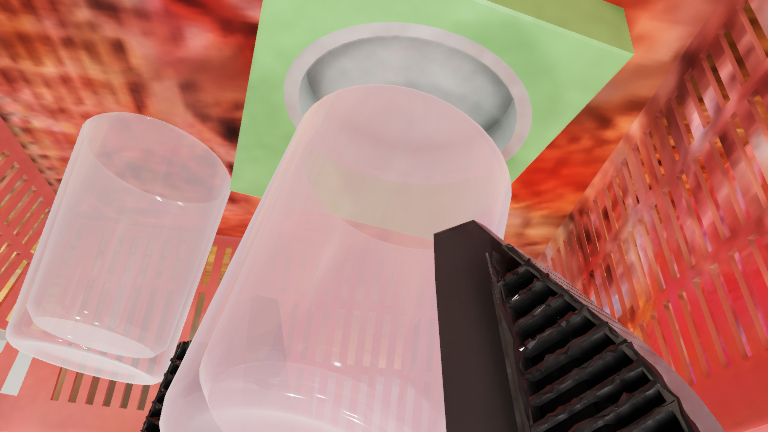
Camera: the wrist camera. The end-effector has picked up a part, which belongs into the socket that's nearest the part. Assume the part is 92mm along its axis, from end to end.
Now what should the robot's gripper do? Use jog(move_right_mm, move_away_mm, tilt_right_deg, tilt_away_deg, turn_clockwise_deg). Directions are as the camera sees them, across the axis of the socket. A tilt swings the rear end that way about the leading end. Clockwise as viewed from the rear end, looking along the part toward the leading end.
jog(0.7, -0.1, 8, 16, 0)
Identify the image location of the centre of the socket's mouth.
[407, 117]
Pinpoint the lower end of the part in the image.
[400, 175]
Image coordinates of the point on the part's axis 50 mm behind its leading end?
[358, 305]
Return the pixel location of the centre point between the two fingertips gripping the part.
[343, 249]
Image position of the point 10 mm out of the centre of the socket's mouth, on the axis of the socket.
[405, 141]
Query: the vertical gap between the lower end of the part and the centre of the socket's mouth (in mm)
23.1 mm
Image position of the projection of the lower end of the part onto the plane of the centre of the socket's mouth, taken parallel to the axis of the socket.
[405, 117]
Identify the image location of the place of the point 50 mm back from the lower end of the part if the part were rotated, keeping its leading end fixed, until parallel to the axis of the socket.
[388, 339]
